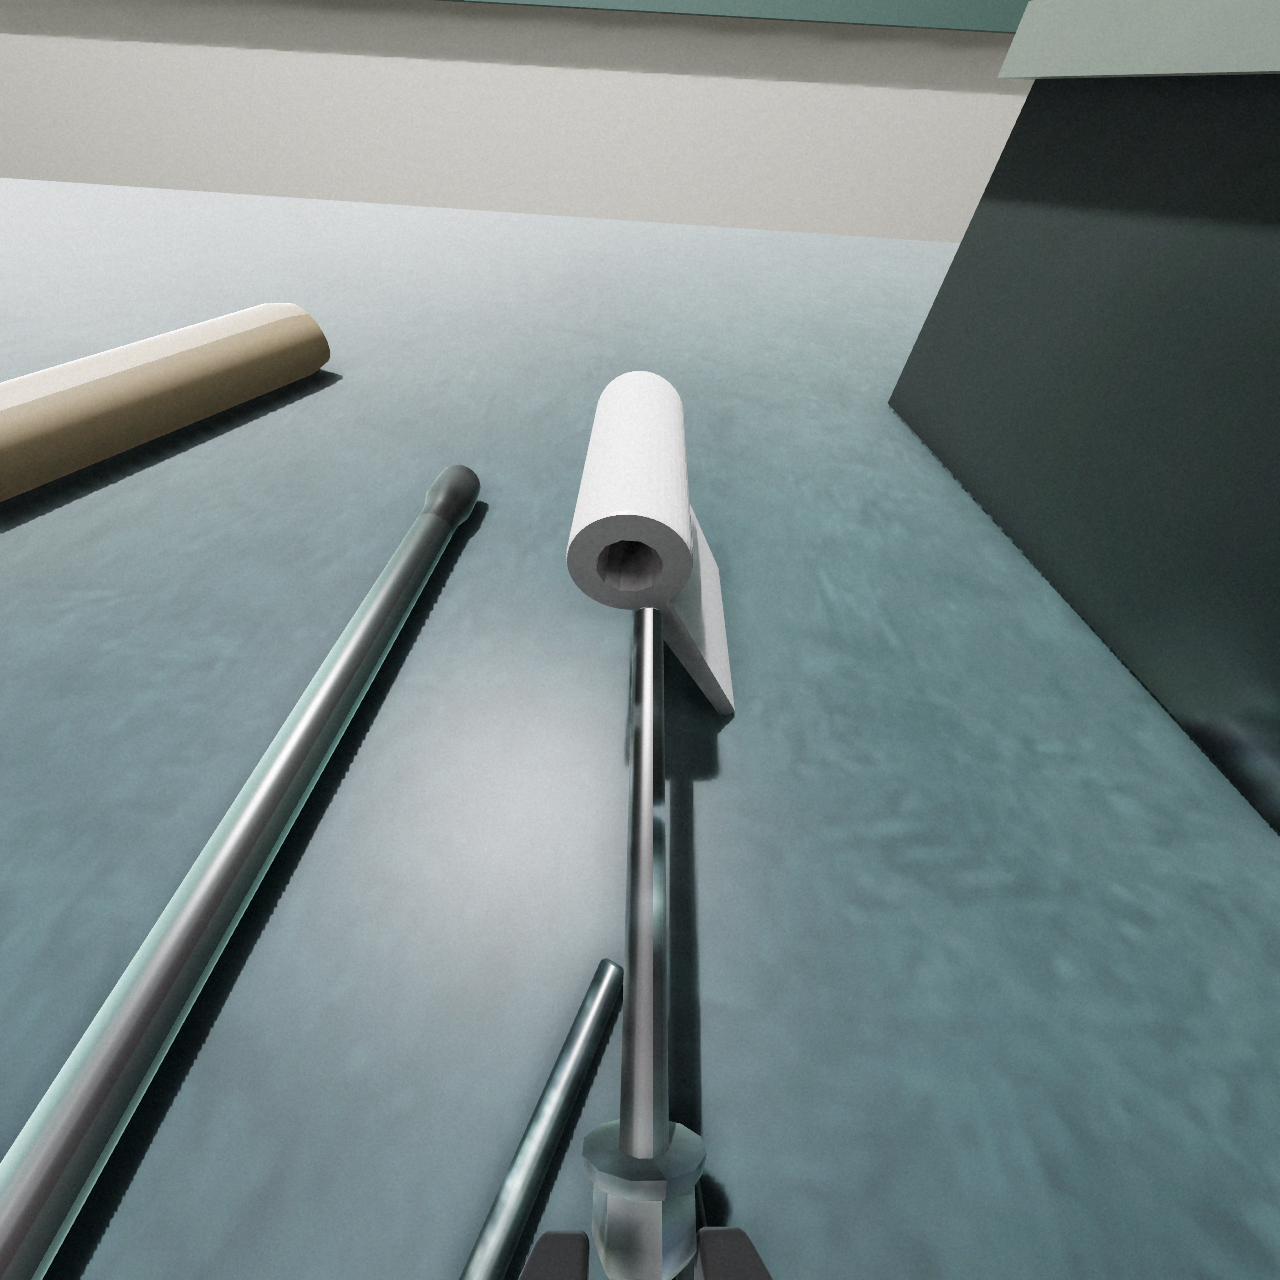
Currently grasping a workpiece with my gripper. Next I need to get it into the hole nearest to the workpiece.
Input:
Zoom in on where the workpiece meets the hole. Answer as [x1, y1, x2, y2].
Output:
[420, 430, 820, 830]
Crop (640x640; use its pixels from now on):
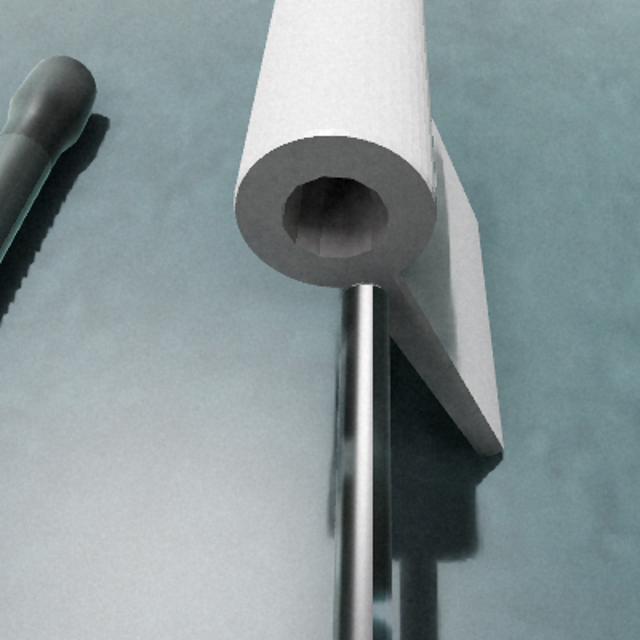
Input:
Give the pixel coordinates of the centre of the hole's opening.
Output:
(335, 219)
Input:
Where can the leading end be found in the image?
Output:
(365, 292)
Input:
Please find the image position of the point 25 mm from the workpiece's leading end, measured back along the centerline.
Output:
(362, 577)
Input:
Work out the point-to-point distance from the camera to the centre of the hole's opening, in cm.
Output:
6.4 cm
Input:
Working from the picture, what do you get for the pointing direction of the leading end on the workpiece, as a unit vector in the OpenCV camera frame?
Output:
[0.02, -0.87, 0.48]
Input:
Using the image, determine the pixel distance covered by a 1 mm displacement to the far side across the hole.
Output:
8.4
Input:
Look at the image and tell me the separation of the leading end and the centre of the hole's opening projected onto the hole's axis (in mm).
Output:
4.2 mm
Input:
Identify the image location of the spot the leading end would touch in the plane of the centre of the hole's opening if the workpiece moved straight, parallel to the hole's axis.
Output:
(366, 260)
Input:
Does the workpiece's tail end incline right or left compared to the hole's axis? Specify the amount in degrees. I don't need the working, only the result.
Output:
right, 1°
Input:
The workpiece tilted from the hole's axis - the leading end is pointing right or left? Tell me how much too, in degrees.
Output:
left, 1°
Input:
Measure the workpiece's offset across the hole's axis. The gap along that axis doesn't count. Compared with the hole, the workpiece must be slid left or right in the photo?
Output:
Left
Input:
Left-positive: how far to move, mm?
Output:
3.0 mm
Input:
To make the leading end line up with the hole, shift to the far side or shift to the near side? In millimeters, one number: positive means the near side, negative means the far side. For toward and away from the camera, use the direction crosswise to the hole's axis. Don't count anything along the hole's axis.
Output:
4.9
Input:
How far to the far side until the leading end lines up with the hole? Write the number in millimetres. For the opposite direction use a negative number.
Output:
-4.9
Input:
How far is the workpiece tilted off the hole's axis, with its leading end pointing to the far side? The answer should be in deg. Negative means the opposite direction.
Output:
-10
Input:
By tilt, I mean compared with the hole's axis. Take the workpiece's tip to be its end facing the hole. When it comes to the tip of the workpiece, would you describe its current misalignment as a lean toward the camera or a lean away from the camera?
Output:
Toward
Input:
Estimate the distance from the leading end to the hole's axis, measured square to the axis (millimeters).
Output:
5.8 mm
